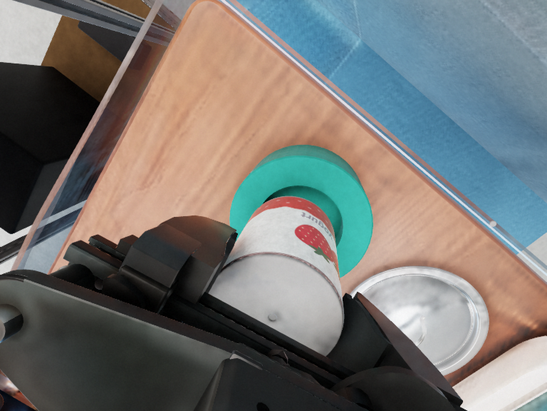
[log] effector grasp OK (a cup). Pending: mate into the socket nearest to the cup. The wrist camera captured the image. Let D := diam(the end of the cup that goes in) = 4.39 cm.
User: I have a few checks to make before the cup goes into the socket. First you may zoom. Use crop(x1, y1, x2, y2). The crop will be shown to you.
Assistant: crop(230, 100, 470, 340)
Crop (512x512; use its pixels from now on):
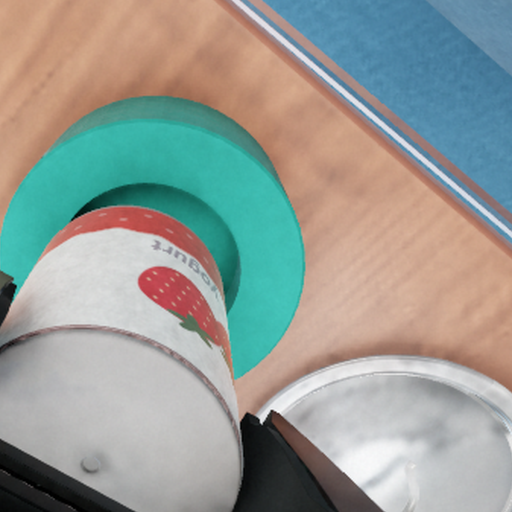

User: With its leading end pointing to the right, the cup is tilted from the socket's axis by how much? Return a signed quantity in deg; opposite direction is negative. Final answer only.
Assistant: 0

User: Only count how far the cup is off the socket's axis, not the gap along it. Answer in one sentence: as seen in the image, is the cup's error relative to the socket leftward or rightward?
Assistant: Its error is leftward.

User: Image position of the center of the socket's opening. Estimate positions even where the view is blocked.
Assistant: [146, 271]

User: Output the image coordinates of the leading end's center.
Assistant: [127, 293]

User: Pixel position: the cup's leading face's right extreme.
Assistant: [220, 310]

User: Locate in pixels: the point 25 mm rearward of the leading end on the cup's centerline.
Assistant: [116, 346]

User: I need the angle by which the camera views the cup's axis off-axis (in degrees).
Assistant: 26

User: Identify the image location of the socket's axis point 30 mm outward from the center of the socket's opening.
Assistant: [138, 329]

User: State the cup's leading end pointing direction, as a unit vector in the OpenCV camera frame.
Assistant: [0.14, -0.33, 0.93]

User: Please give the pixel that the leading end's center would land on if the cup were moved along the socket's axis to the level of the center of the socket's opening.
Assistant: [132, 268]

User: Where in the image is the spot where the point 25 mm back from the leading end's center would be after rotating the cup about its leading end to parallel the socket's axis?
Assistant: [116, 348]
